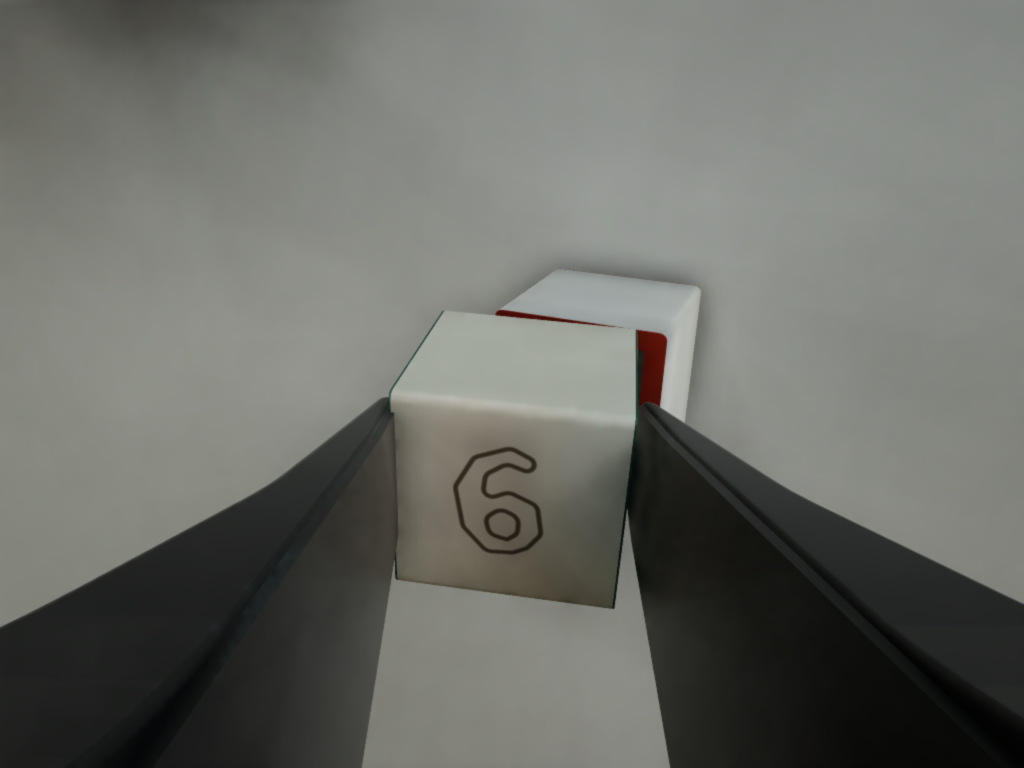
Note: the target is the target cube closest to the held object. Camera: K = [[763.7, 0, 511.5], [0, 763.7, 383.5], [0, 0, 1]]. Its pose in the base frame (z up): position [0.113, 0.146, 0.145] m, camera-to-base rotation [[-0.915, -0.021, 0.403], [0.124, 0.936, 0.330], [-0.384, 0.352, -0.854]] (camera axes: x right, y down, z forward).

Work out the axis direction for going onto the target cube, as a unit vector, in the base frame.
[0.00, 0.00, -1.00]
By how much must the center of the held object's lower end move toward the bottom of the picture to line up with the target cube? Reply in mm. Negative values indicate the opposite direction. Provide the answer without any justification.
2.7
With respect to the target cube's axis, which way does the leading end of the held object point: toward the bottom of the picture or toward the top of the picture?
up
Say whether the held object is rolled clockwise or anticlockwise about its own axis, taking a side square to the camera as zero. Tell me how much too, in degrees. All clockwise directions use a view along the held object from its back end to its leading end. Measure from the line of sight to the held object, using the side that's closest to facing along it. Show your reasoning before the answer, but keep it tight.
Across its leading end, its midline runs from [444, 392] to [628, 412]
Square to the camera, that would run from [445, 377] to [625, 426]
So it's rolled about 10° anticlockwise
Answer: 10 deg anticlockwise
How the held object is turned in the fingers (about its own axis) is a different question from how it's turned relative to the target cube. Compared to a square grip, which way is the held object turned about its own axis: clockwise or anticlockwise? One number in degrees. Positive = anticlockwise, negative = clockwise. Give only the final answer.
0
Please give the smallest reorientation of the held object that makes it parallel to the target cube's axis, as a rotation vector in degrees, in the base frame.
[5, 13, 0]
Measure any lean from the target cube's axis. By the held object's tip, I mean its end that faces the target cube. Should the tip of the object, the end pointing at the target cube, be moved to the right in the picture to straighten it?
Yes
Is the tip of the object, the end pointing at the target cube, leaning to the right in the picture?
No
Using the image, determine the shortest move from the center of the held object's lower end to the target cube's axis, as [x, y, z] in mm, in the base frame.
[-3.6, 3.2, 0.0]
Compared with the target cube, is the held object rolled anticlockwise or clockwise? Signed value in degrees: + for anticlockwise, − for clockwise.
-2
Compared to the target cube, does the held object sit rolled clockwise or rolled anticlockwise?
clockwise
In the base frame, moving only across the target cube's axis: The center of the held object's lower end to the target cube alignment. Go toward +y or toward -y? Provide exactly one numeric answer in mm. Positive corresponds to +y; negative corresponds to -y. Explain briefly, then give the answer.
Move to the right ≈ 4.0 mm, along [-0.99, 0.13, 0.00]
Move toward the bottom of the picture ≈ 2.7 mm, along [0.13, 0.99, 0.00]
y: 4.0 × 0.13 + 2.7 × 0.99 = 3.2 mm
Answer: 3.2
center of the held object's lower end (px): [534, 402]
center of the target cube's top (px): [572, 403]
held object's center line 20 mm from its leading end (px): [517, 467]
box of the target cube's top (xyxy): [491, 308, 668, 498]
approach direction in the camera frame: [0.38, -0.35, 0.85]
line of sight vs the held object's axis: 28 deg
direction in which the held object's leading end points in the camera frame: [0.15, -0.43, 0.89]
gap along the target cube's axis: 7.6 mm
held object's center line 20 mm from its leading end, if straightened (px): [484, 455]
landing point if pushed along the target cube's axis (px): [550, 385]
